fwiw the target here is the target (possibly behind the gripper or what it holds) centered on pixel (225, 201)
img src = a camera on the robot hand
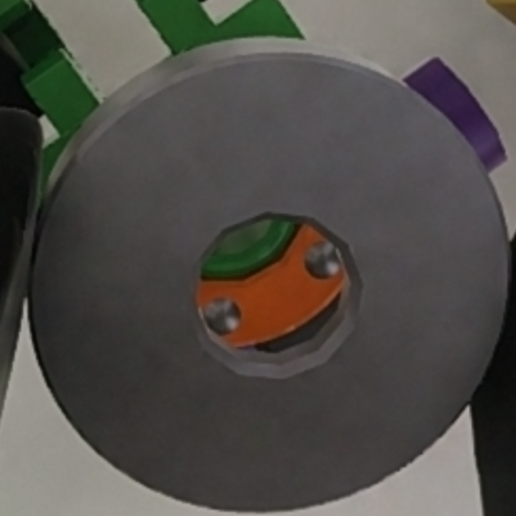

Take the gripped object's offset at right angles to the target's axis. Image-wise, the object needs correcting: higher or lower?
Higher

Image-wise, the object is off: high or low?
Low

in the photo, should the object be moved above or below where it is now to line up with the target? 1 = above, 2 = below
1

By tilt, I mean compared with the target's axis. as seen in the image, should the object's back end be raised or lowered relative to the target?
it should be raised.

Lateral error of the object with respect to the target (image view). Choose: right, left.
Right
